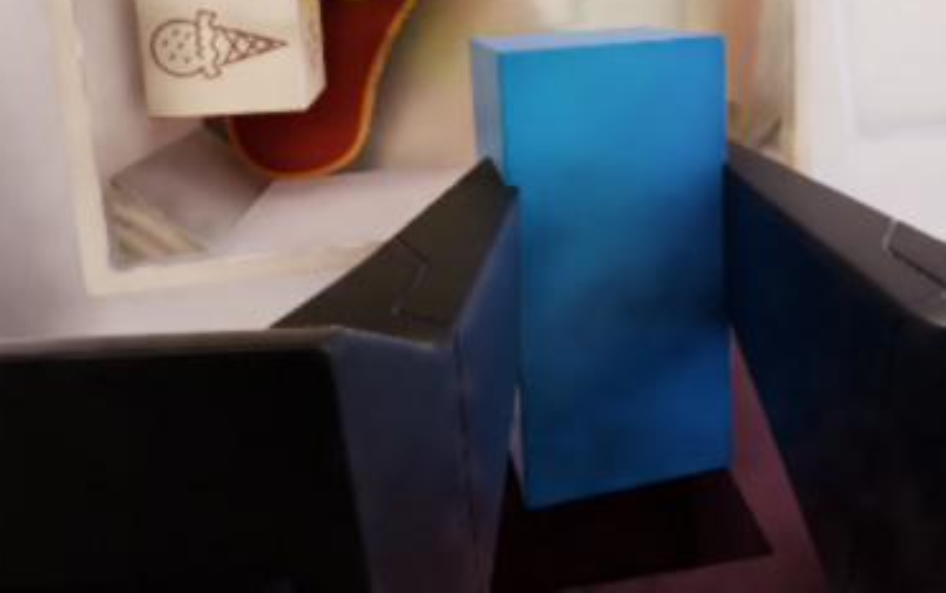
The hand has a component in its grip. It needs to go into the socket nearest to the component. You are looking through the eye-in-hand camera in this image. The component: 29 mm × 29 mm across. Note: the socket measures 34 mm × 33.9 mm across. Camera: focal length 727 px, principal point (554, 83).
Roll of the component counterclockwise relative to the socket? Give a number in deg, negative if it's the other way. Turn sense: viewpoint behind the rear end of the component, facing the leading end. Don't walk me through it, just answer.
7

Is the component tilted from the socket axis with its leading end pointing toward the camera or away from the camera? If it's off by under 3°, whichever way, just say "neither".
neither

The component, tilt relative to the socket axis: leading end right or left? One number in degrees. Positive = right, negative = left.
-1

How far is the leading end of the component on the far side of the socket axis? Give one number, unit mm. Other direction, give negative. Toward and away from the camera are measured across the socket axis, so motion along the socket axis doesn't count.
11.4

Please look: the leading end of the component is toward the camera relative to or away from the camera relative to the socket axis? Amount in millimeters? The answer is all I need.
away, 11.4 mm

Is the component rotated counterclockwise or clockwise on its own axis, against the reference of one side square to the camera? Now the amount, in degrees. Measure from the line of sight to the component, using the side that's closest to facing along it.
counterclockwise, 16°

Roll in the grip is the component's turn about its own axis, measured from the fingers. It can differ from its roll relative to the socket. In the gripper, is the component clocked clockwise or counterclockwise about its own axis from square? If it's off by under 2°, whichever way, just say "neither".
counterclockwise

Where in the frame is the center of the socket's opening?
(603, 479)

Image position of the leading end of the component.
(602, 425)

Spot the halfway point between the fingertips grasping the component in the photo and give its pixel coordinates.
(604, 175)

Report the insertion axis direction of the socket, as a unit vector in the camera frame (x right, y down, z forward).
[0.07, 0.99, 0.13]

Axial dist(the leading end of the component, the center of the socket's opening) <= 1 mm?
yes

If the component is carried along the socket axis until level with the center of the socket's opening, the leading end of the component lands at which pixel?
(602, 429)

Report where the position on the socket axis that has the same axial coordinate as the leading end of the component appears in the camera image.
(603, 475)
